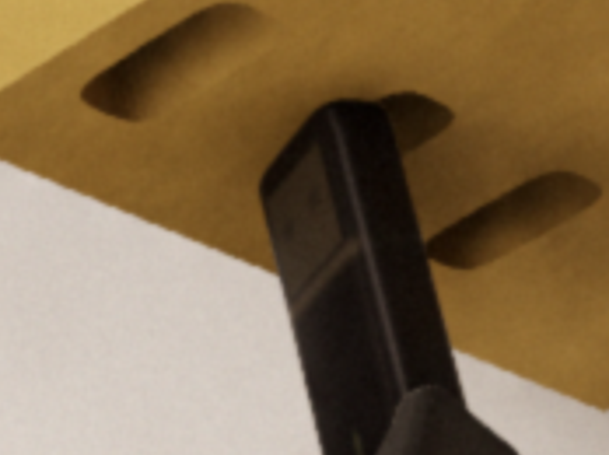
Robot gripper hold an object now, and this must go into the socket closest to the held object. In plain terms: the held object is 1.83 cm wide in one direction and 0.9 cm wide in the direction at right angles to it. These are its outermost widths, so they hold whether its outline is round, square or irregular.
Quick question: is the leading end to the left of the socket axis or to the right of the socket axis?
Left
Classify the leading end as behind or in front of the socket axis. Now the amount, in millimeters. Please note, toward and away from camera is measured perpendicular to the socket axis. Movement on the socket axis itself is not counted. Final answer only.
5.2 mm in front
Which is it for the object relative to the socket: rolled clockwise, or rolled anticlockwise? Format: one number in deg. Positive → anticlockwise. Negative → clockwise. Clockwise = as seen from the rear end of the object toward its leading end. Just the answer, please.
24
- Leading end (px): (320, 141)
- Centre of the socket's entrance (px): (357, 147)
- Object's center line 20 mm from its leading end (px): (363, 310)
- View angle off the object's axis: 61°
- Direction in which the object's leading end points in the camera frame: [-0.26, -0.87, 0.42]
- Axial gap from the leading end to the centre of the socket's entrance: 1.3 mm
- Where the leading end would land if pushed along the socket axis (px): (318, 131)
